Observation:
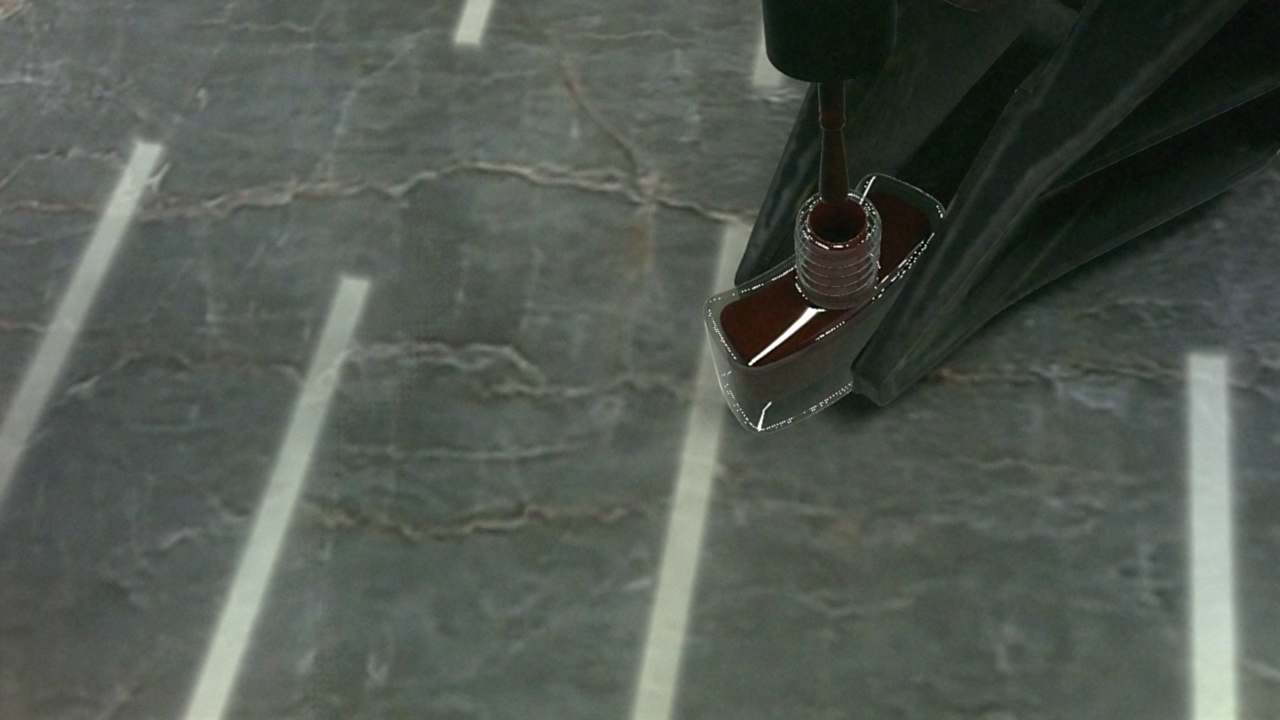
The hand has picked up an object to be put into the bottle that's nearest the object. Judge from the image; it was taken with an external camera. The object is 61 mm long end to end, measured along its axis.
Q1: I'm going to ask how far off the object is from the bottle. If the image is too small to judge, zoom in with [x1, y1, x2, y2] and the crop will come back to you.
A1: [680, 0, 990, 310]
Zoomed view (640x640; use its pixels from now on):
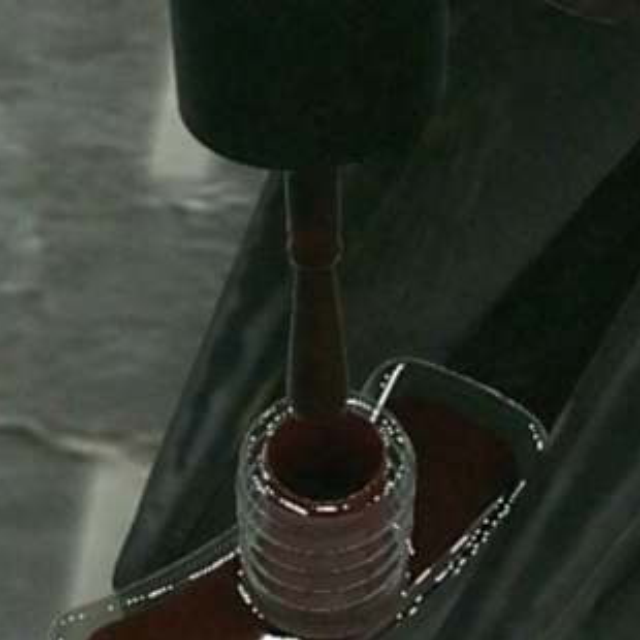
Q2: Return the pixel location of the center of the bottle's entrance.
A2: (325, 453)
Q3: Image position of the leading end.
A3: (319, 411)
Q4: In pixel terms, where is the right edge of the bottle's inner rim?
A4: (382, 454)
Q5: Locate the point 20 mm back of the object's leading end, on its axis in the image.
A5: (311, 162)
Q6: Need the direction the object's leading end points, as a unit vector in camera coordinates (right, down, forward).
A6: [0.16, 0.61, 0.77]
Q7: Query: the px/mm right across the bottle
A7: 15.4
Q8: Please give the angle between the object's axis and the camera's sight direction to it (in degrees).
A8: 46
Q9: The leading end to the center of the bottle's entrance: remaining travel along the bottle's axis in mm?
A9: 2 mm
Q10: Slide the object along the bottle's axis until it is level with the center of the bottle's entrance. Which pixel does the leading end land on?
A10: (318, 430)
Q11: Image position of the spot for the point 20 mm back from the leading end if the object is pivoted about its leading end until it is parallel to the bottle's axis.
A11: (326, 215)
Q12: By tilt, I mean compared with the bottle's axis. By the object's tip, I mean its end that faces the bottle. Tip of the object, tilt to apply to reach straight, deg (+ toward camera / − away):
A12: -12°
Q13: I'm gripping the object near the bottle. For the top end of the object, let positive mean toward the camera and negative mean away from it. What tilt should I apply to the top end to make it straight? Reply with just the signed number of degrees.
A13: 12
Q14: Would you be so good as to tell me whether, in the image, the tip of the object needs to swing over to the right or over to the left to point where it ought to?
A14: It needs to swing 3° over to the left.
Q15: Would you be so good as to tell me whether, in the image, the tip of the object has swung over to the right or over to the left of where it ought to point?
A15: It has swung 3° over to the right.
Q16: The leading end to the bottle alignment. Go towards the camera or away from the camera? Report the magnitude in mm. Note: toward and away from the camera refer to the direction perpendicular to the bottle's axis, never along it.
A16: 2 mm towards
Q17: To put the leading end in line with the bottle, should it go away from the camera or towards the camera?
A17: towards
